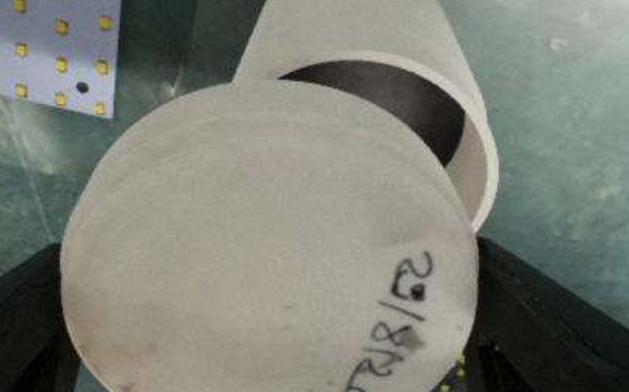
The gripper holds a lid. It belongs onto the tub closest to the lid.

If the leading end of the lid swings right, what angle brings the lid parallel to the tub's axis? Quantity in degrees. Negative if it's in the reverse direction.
7
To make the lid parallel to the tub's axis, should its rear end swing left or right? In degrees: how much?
7° left
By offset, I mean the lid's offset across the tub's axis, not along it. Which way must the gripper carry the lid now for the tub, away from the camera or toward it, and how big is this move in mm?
Toward the camera, 3 mm.
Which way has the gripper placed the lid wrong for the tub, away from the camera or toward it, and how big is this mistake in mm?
Away from the camera, 3 mm.
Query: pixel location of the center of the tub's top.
[350, 178]
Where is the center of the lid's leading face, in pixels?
[270, 243]
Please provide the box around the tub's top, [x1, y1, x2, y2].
[213, 48, 497, 284]
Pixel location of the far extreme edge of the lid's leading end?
[263, 370]
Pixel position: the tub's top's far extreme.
[338, 283]
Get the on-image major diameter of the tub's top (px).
286
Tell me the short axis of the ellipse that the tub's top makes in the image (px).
235
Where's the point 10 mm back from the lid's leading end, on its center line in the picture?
[269, 289]
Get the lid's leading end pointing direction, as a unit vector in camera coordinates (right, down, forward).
[0.00, -0.42, 0.91]
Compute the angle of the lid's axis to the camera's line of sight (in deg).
42
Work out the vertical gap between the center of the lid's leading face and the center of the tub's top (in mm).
16
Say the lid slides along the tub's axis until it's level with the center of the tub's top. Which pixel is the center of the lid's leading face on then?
[280, 186]
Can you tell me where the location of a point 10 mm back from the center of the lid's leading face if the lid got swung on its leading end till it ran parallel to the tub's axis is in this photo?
[262, 289]
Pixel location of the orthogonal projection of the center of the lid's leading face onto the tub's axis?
[350, 236]
